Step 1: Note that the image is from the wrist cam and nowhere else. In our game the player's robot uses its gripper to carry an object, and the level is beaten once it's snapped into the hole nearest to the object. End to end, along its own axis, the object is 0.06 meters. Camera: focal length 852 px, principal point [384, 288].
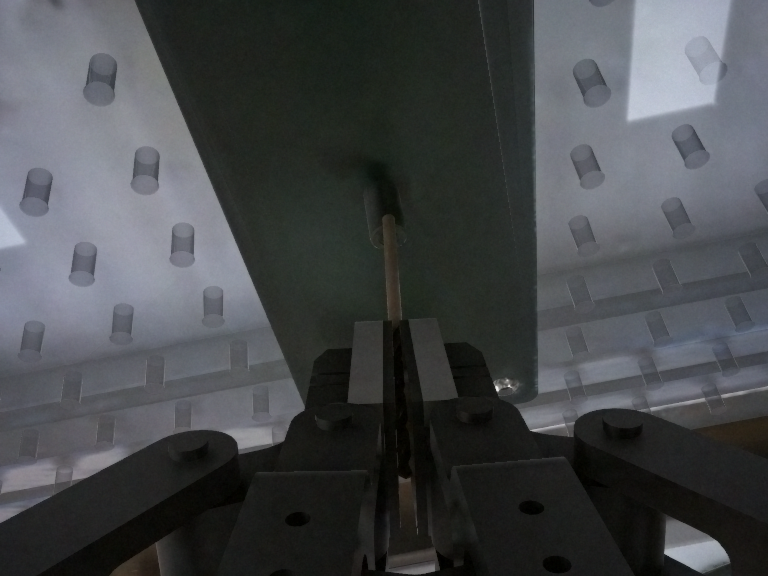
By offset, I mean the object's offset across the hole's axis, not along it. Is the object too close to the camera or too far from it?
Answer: Too close
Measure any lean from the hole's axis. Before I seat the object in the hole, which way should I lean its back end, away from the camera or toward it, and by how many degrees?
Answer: Away from the camera, by 3.5 degrees.
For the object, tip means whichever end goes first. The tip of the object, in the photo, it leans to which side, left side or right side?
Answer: right
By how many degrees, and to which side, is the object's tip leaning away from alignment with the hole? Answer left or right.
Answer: 4.4 degrees, right
